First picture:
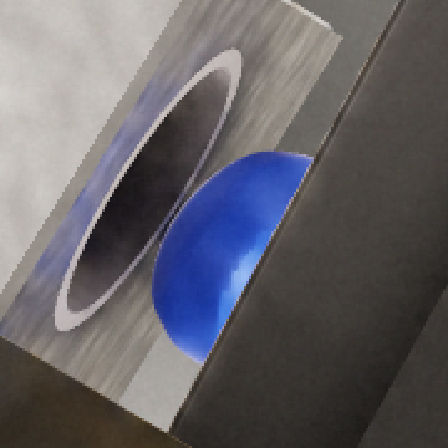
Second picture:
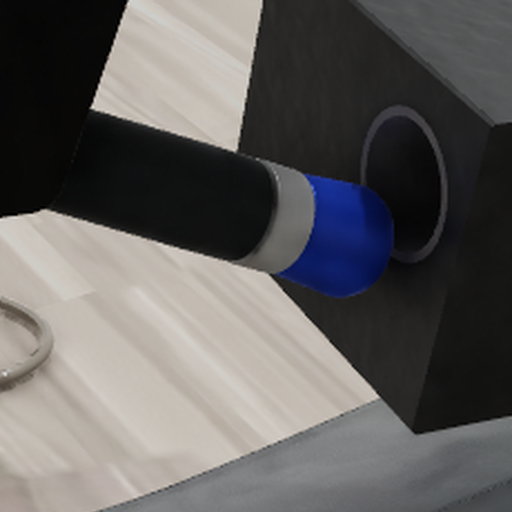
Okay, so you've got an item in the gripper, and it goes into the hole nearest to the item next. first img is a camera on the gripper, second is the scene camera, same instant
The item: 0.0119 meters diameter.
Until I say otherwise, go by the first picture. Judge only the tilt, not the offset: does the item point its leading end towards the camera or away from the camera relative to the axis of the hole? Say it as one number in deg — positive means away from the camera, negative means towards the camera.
20
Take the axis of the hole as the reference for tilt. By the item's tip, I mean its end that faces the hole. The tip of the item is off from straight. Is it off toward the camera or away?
away
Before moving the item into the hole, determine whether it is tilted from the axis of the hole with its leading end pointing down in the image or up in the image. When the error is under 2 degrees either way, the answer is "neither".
up
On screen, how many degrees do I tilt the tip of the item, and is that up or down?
4°, down
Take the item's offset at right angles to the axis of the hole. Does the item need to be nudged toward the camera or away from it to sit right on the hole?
Toward it
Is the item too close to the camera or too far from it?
Too far
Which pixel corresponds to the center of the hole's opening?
[150, 190]
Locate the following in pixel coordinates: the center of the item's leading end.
[219, 232]
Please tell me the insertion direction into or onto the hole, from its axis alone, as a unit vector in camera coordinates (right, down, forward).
[-0.85, -0.52, 0.06]
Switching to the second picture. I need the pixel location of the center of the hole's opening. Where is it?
[402, 185]
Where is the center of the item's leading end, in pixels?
[364, 246]
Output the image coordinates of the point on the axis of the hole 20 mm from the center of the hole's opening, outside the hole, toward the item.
[235, 206]
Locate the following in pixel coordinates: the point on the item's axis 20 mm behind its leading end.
[215, 202]
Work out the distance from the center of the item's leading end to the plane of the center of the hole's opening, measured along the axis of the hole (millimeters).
3
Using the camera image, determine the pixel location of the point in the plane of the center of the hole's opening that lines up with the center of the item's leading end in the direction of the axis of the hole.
[385, 243]
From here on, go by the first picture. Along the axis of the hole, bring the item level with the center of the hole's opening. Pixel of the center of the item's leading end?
[175, 204]
